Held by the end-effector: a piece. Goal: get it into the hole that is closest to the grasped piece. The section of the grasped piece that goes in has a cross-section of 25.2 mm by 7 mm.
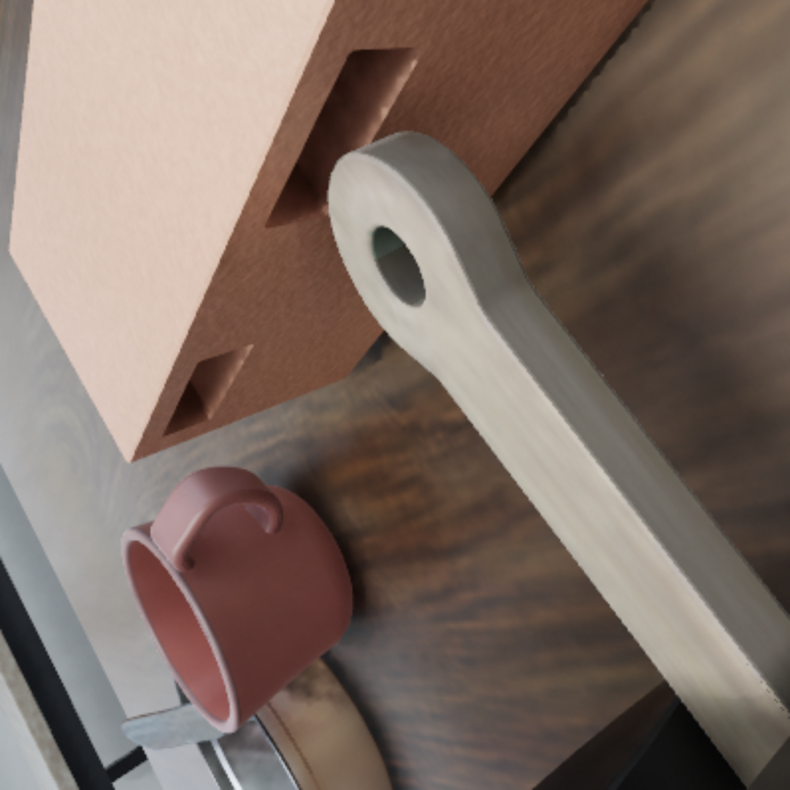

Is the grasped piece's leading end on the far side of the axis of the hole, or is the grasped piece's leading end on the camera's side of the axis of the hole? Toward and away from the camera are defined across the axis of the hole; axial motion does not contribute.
Far side

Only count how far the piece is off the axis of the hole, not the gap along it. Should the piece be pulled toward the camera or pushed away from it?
pulled

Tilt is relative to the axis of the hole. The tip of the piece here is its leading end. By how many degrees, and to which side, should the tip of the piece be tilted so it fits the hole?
4° to the right

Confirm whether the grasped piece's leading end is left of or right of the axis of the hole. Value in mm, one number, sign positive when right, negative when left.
0.1

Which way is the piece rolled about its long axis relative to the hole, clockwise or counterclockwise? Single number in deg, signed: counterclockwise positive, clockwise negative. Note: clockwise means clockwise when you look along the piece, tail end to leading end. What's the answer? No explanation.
15

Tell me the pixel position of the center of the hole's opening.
(337, 145)

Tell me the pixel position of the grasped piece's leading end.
(353, 168)

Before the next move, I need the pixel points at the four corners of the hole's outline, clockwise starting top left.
(350, 50), (426, 46), (328, 215), (262, 229)

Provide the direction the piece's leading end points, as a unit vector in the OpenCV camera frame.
[-0.60, -0.79, 0.12]

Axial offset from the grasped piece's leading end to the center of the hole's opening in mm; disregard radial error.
1.9 mm

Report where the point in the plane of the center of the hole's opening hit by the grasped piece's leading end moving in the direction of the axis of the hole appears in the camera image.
(345, 154)
